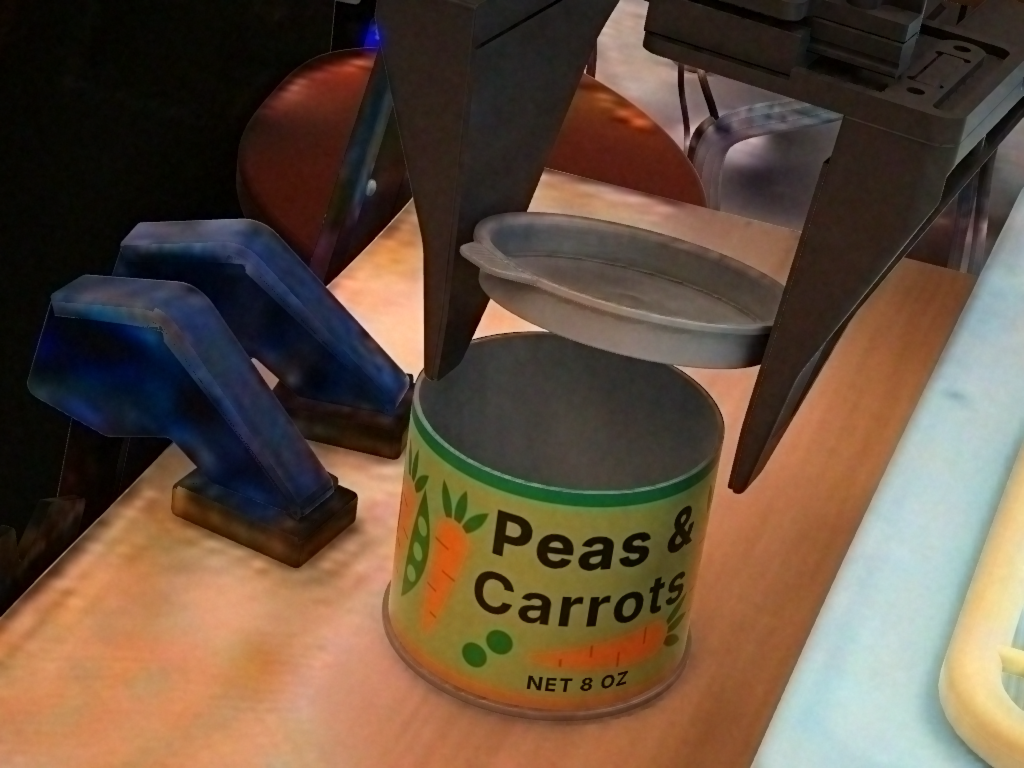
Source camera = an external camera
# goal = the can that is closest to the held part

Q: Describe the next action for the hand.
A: Swing the held part's tail end 5.4° left and 12.7° to the near side, pivoting on its bottom. Move the held part 8.3 mm left and 7.0 mm to the far side. Then slide it straight in.

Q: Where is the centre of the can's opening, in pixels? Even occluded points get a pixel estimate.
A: [569, 408]

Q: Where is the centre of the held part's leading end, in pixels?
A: [626, 313]

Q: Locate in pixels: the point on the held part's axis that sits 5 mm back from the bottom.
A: [632, 289]

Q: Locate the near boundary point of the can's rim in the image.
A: [556, 487]

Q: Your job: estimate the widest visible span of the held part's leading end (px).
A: 306

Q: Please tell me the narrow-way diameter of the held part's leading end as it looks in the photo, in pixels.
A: 79

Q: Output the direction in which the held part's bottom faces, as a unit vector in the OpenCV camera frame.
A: [-0.23, 0.93, 0.29]

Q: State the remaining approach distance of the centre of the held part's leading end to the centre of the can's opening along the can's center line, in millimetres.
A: 27.0 mm

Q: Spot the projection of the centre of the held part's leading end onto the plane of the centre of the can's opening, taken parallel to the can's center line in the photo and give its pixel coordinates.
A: [607, 432]
